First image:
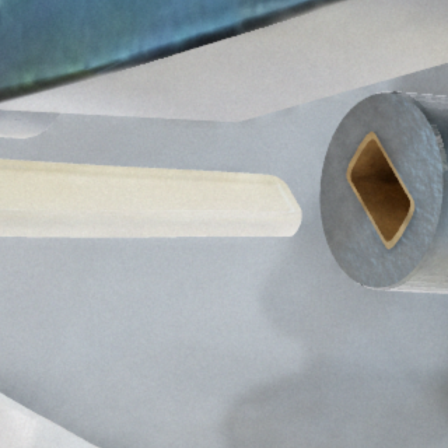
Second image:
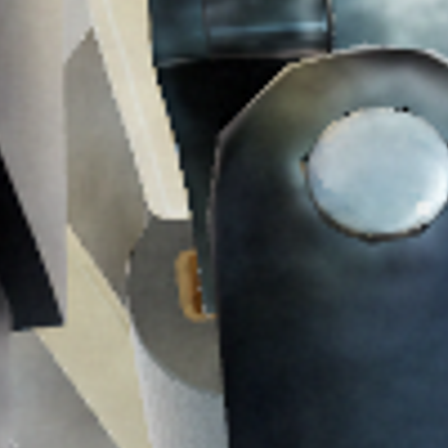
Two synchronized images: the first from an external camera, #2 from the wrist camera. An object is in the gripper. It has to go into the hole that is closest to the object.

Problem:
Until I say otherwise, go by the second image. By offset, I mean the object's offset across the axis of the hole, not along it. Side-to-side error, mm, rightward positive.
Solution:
-4.0 mm
